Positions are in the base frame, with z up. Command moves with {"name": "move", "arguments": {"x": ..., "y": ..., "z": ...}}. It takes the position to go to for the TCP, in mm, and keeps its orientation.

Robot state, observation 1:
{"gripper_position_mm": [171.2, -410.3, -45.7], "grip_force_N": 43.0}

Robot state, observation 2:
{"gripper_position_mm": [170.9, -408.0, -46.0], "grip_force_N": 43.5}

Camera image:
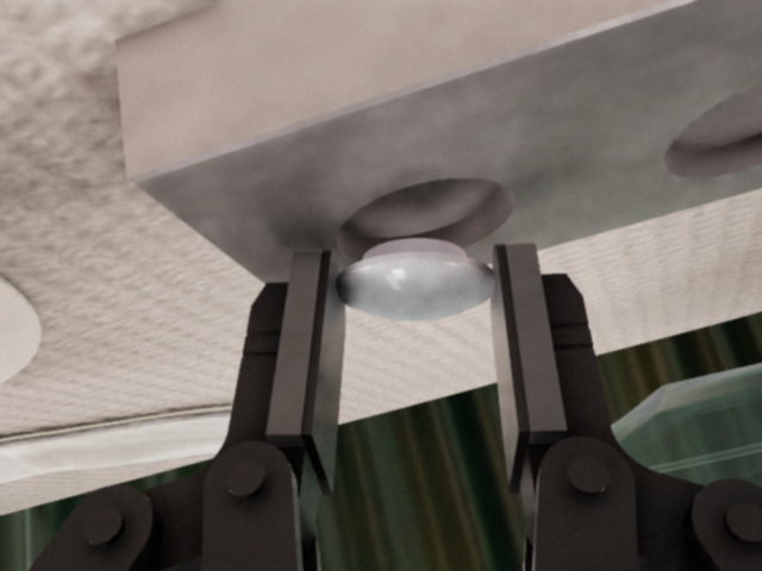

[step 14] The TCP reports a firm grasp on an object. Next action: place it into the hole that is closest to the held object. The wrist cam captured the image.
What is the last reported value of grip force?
43.5 N

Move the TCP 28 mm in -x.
{"name": "move", "arguments": {"x": 142.9, "y": -408.0, "z": -46.0}}
